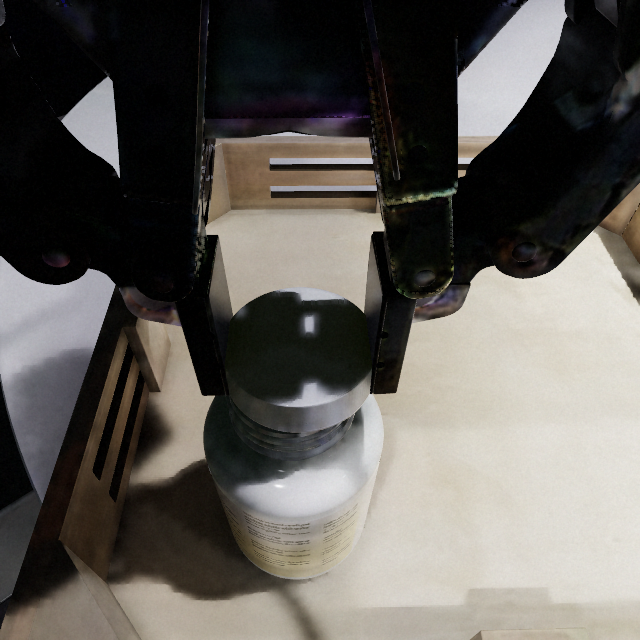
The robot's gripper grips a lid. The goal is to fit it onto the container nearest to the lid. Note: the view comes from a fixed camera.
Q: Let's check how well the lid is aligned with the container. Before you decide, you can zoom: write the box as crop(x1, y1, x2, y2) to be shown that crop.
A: crop(130, 280, 400, 550)
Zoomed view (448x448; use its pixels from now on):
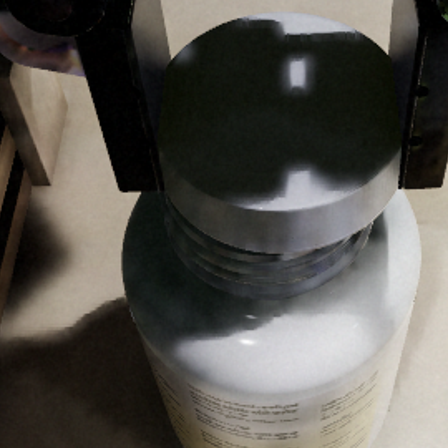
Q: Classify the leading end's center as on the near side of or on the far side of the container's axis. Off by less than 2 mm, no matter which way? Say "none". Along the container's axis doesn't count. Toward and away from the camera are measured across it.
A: none
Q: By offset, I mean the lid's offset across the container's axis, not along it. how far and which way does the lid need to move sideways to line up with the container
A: 2.3 mm left
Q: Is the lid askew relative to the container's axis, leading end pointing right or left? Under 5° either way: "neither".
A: neither
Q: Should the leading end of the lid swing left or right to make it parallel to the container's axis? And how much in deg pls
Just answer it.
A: 0.3° left
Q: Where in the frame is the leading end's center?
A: [282, 145]
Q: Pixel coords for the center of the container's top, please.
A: [268, 163]
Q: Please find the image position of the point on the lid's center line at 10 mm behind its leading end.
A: [280, 105]
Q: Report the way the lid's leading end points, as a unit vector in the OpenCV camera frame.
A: [-0.01, 0.67, 0.74]
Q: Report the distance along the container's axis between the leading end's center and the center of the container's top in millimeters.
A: 4.6 mm
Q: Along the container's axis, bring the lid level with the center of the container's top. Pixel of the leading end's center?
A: [282, 161]
